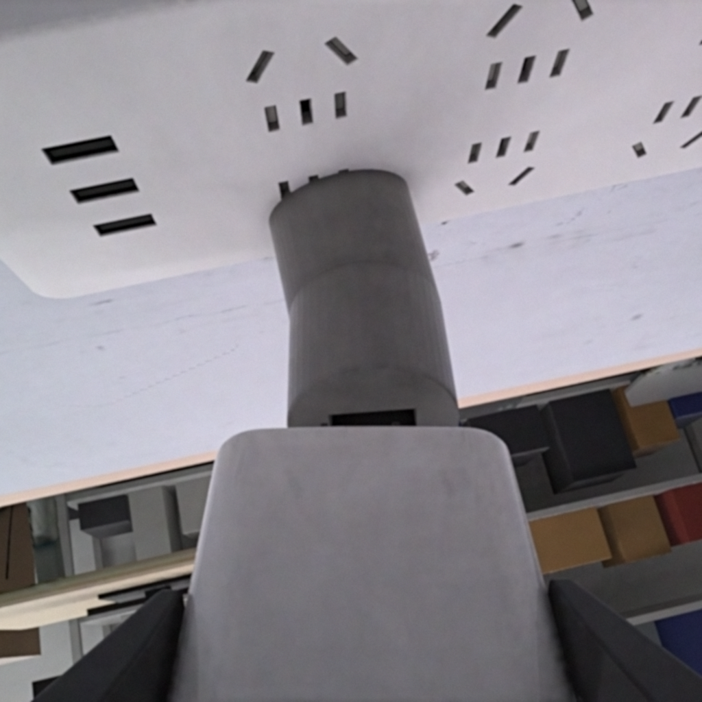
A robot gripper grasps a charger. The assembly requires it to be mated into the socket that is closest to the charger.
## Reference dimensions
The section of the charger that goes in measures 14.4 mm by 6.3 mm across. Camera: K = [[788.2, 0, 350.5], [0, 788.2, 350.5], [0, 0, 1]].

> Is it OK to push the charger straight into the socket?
Not yet. Swing the charger's tail end 13 deg away from the viewer, pivoting on its leading end. Turn it 5 deg anticlockwise, as seen from its tail end. Move the charger 3 mm to the right and 3 mm away from the viewer. Then guide it straight in.
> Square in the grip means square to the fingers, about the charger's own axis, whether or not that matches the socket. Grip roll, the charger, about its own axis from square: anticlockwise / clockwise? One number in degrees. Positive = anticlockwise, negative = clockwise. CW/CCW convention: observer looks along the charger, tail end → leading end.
-2
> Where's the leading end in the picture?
(359, 429)
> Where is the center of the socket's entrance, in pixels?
(373, 425)
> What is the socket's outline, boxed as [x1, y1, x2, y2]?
[327, 408, 417, 442]
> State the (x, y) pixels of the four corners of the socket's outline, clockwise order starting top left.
(327, 414), (416, 408), (417, 435), (332, 442)
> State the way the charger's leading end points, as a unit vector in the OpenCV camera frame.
[-0.01, -0.55, 0.84]
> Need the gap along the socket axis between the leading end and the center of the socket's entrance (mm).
3
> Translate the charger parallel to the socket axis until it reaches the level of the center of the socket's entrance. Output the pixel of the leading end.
(359, 415)
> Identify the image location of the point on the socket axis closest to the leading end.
(374, 439)
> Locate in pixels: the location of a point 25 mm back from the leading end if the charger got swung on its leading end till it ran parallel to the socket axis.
(366, 549)
